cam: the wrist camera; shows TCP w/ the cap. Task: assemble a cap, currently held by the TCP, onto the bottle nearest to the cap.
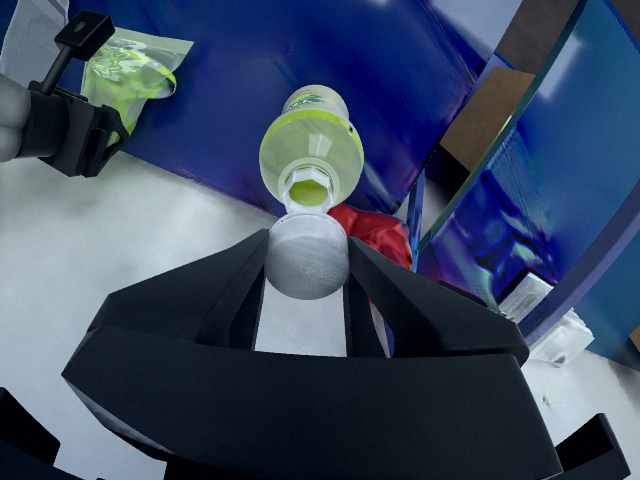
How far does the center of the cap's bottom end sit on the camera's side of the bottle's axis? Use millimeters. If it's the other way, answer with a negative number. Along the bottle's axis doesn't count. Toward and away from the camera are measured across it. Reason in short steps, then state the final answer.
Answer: Leading end at (307, 244), bottle at (308, 199)
Gap along the axis ≈ 34.3 mm
Pushed straight on, it lands at (309, 203)
Its miss has a component of 4.0 px away from the camera
Scale that way ≈ 1.87 px/mm
Offset = 4.0 / 1.87 = 2.1 mm
Answer: -2.1
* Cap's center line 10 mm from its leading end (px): (306, 260)
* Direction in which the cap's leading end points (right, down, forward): [0.00, -0.56, 0.83]
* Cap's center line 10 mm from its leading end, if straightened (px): (307, 260)
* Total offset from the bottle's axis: 2.2 mm
